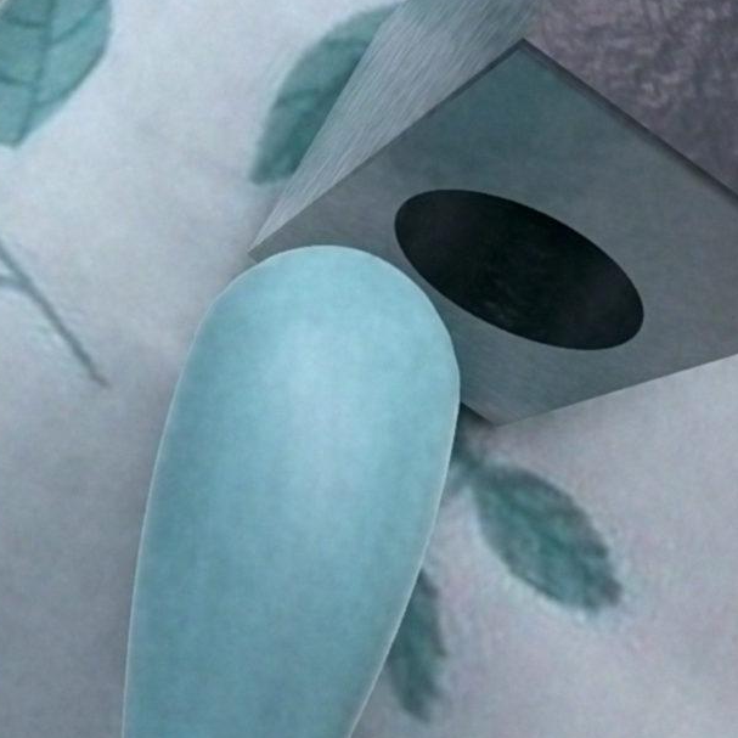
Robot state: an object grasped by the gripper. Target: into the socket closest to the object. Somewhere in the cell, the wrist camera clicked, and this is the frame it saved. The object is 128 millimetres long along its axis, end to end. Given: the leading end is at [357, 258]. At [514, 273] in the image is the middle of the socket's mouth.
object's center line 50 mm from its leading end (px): [239, 688]
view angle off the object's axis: 67°
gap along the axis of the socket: 9.4 mm
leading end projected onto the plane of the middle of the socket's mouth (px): [388, 199]
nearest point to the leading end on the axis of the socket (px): [487, 334]
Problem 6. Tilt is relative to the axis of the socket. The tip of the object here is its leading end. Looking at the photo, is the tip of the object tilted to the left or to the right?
To the left.
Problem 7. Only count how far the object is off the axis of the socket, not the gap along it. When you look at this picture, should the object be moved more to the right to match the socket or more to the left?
right
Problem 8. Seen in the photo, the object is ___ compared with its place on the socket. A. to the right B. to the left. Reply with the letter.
B
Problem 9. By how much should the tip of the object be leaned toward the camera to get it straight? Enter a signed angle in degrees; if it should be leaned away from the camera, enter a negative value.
-4°
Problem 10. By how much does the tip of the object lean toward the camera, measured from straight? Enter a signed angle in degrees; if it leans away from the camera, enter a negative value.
4°
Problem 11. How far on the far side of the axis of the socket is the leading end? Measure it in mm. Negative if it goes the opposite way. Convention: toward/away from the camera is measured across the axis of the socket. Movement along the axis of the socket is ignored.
-2.5
